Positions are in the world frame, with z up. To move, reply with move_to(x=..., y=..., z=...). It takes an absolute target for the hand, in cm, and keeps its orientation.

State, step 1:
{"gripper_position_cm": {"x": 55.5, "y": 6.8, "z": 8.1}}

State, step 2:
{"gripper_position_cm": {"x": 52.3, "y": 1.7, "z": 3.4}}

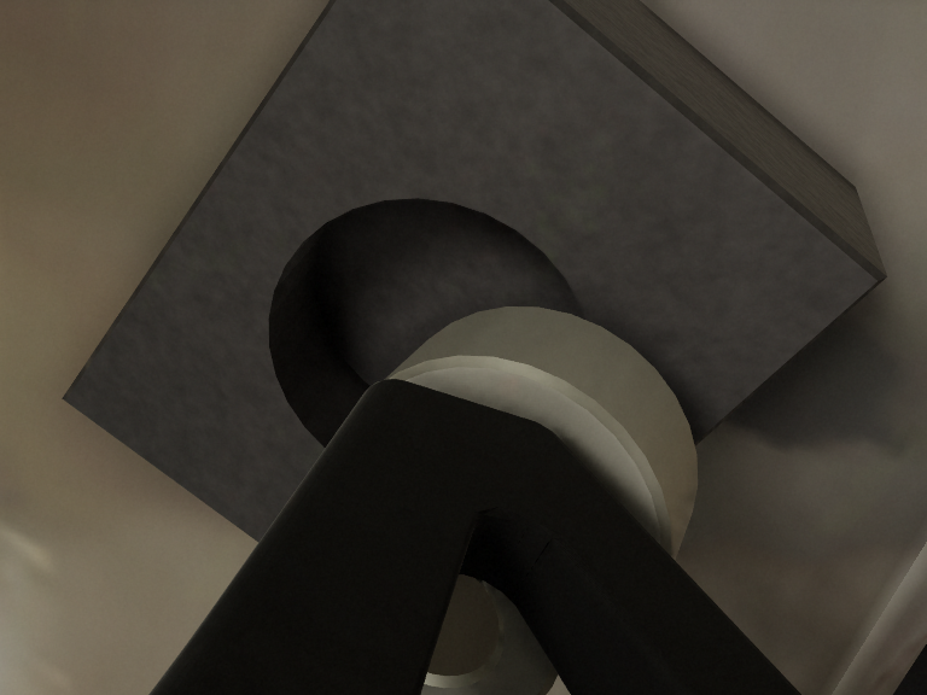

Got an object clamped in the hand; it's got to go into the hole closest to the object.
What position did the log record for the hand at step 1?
{"x": 55.5, "y": 6.8, "z": 8.1}
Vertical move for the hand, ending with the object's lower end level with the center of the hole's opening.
move_to(x=52.3, y=1.7, z=2.1)
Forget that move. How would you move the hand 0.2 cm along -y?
move_to(x=52.3, y=1.5, z=3.4)
